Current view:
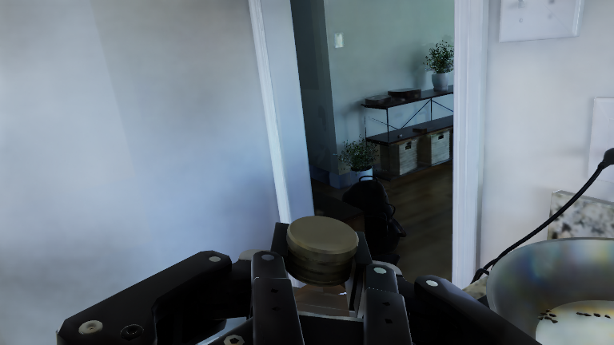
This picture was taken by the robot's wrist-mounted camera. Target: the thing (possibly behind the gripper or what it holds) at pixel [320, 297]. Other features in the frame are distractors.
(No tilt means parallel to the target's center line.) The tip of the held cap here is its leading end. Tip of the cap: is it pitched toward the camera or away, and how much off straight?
Away, 3.5°
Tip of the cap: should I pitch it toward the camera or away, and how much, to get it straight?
Toward, 3.5°
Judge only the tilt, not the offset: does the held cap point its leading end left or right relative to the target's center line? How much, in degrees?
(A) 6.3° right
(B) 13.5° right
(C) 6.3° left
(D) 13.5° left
D
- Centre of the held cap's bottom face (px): [317, 264]
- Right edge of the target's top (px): [347, 293]
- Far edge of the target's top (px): [318, 281]
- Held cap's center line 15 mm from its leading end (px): [322, 235]
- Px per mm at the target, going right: 2.2
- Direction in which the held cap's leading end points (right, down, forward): [-0.13, 0.93, 0.35]
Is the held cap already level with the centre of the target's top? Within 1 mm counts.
No
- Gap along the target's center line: 16.4 mm
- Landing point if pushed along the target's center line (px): [321, 296]
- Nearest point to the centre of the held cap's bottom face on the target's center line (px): [316, 265]
